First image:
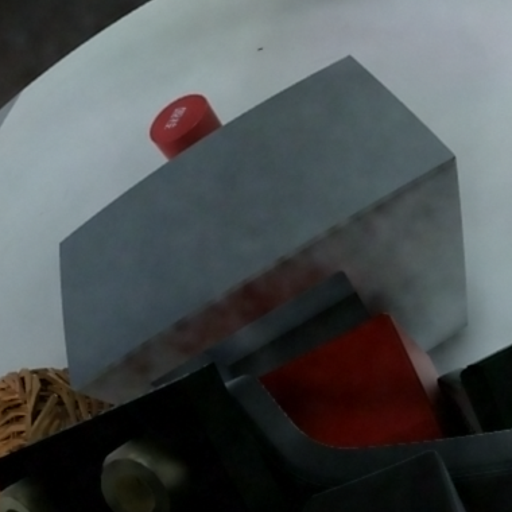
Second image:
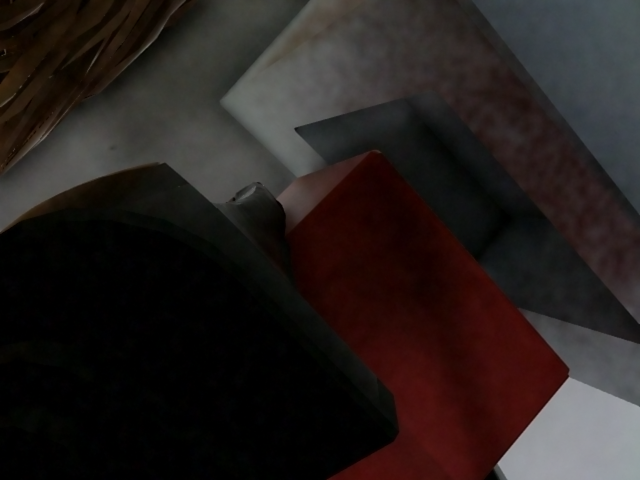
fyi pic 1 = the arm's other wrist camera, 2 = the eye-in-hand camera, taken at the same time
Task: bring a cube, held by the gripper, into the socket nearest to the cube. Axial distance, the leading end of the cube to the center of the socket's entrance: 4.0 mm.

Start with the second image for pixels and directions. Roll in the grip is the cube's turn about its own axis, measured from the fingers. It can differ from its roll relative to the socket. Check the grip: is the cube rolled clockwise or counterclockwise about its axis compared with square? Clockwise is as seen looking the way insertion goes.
Counterclockwise
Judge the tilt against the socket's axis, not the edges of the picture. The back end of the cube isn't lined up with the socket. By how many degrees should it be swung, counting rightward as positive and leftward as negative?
+5°
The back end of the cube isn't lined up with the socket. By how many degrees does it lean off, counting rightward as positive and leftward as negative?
-5°
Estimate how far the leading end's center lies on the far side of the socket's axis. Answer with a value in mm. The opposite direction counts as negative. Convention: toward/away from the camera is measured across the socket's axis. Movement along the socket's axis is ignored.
17
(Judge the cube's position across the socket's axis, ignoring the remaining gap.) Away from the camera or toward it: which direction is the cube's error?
Away from the camera.
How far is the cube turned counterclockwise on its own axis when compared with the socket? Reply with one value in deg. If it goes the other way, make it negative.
7
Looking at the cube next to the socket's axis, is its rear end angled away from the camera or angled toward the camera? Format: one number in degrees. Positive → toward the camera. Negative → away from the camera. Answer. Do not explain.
2
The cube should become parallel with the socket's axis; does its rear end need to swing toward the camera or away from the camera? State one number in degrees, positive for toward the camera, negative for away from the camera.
-2
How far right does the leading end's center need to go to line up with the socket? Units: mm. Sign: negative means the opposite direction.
1
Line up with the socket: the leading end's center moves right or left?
Right
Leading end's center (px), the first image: (334, 376)
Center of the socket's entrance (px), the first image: (284, 363)
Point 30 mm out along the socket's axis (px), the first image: (333, 468)
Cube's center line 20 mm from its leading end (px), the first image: (359, 441)
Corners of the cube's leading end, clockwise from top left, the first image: (213, 398), (386, 309), (429, 355), (300, 418)
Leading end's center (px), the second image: (414, 257)
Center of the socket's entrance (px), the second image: (448, 222)
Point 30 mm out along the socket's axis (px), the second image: (336, 366)
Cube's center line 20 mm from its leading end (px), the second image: (344, 332)
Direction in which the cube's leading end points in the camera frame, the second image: [0.69, -0.70, 0.18]
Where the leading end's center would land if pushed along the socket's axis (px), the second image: (426, 241)
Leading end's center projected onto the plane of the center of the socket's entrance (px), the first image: (328, 364)
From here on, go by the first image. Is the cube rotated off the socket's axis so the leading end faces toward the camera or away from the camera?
Toward
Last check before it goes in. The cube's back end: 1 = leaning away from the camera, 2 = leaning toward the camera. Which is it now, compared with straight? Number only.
1
